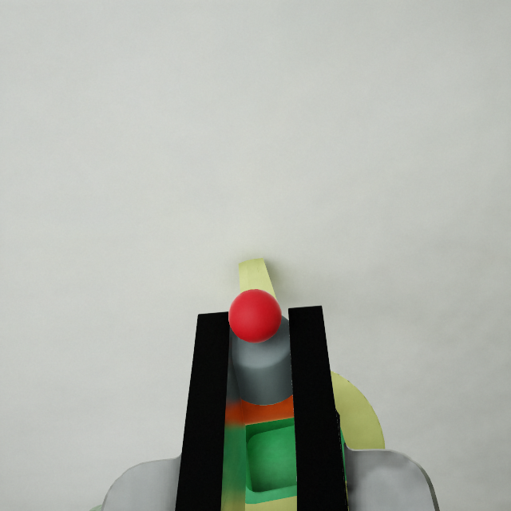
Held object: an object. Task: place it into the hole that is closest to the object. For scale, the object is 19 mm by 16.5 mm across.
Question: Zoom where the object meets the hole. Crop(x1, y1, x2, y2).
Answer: crop(130, 231, 410, 511)
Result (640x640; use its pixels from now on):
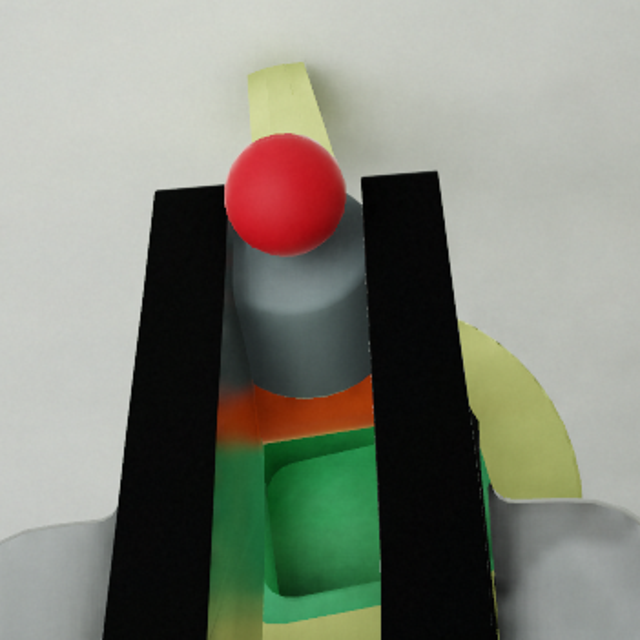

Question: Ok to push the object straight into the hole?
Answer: No. Swing the object's back end 3° left, pivoting on its leading end. Twist it 2° counterclockwise, as seen from its back end. Then slide it straight in.

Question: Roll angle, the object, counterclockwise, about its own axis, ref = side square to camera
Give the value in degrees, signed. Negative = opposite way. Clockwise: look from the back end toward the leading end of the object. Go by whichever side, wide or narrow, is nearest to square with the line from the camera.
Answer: -3

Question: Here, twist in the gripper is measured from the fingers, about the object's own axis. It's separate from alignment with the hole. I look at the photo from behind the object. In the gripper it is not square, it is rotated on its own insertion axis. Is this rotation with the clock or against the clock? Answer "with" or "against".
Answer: against

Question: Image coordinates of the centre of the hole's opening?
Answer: [355, 483]

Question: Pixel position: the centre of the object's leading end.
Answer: [319, 368]

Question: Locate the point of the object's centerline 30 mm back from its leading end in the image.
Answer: [278, 159]

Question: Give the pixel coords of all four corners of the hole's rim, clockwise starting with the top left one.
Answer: [242, 420], [436, 375], [486, 556], [262, 606]

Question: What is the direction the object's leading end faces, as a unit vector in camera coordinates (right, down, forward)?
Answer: [0.13, 0.75, 0.65]

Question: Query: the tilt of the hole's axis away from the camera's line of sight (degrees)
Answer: 26°

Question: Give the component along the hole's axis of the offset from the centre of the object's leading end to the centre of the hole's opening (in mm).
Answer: 23.9 mm

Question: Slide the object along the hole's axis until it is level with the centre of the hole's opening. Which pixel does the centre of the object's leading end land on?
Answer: [354, 480]

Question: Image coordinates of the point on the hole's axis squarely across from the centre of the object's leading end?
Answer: [321, 371]
